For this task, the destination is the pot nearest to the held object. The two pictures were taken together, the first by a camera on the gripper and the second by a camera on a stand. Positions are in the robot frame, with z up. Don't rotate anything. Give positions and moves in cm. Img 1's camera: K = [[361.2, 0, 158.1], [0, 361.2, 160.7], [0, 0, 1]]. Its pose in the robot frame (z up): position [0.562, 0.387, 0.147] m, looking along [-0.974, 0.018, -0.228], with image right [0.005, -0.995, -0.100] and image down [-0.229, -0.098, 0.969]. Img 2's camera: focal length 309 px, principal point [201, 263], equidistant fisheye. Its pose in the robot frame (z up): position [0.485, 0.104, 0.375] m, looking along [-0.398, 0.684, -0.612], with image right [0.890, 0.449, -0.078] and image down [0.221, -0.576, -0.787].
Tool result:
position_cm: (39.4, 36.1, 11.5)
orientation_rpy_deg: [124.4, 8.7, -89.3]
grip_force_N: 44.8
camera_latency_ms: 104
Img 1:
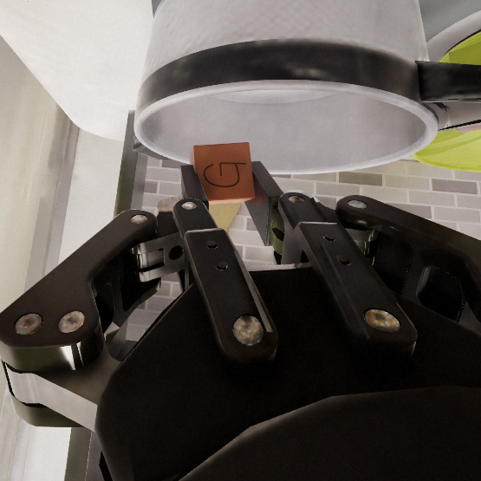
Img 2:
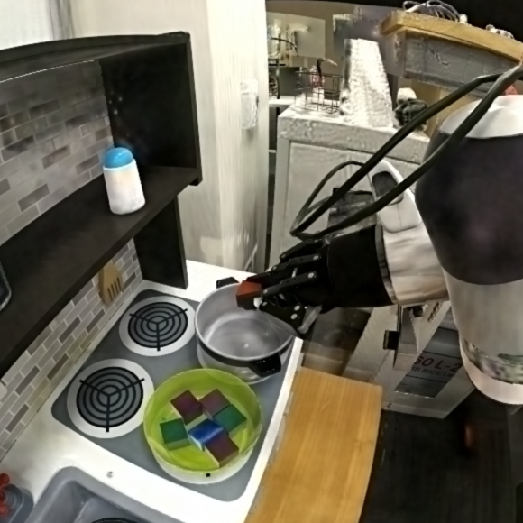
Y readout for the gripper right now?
36.1
